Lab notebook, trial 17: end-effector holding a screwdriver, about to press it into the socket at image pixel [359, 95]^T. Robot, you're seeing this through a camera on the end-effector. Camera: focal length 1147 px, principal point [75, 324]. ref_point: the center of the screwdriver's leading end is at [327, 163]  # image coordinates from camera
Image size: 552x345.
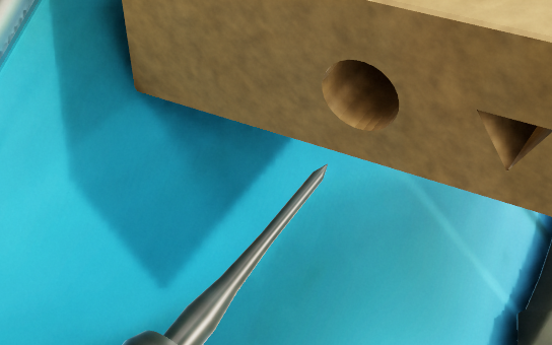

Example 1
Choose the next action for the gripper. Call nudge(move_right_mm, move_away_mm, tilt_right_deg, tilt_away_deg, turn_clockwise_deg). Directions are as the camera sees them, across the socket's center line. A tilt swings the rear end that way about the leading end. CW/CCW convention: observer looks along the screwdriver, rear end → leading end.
nudge(-2.0, 9.2, 1, -10, 0)
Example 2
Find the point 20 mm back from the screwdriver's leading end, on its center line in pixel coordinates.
[214, 301]
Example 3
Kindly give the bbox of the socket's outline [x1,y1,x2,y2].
[322, 59, 399, 130]
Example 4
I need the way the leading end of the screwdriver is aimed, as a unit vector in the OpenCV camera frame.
[0.62, -0.72, 0.31]
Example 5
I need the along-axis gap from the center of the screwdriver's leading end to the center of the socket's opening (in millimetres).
20 mm
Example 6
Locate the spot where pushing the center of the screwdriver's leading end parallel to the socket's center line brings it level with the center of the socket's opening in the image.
[412, 58]
